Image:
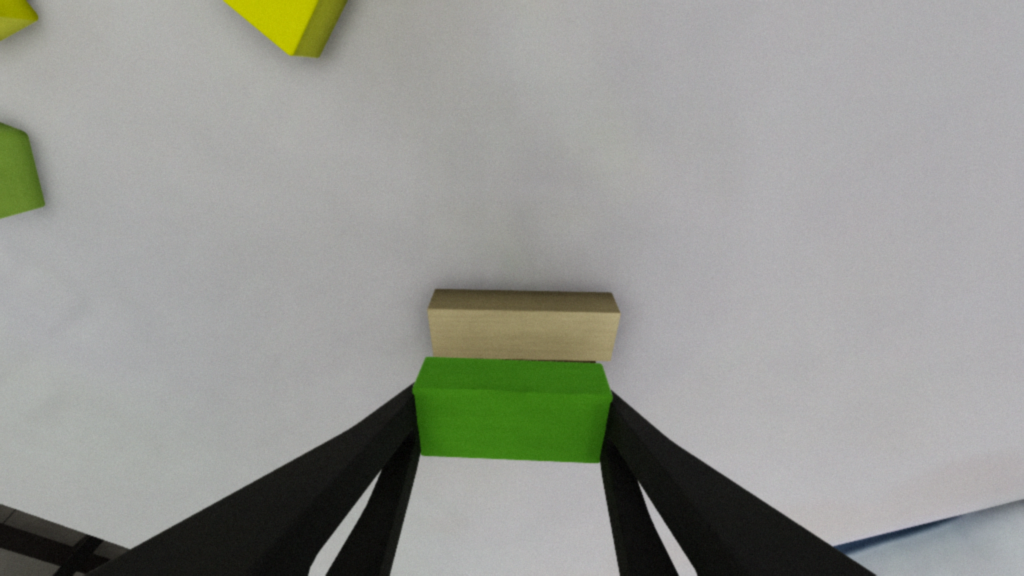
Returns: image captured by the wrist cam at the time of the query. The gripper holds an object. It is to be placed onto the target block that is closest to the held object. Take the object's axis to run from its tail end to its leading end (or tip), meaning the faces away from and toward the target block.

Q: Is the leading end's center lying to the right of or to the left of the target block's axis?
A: Left
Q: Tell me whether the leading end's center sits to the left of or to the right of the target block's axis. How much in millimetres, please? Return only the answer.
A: Left, 3.8 mm
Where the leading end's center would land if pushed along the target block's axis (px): (513, 342)
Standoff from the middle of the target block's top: 25.8 mm
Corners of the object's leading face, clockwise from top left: (424, 355), (603, 362), (592, 427), (431, 420)
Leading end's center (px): (512, 393)
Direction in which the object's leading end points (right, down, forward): [0.03, -0.43, 0.90]
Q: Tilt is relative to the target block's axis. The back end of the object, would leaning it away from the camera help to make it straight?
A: Yes
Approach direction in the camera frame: [0.02, -0.52, 0.85]
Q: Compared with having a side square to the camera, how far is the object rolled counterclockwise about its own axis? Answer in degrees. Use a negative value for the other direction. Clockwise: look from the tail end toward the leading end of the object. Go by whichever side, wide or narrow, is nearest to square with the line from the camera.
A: 0.4
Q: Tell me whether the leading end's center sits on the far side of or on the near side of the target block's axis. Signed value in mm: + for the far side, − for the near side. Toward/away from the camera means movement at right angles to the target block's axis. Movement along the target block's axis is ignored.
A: 2.9
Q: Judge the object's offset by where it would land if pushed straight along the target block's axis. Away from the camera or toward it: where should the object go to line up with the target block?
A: Toward it
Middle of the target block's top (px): (522, 336)
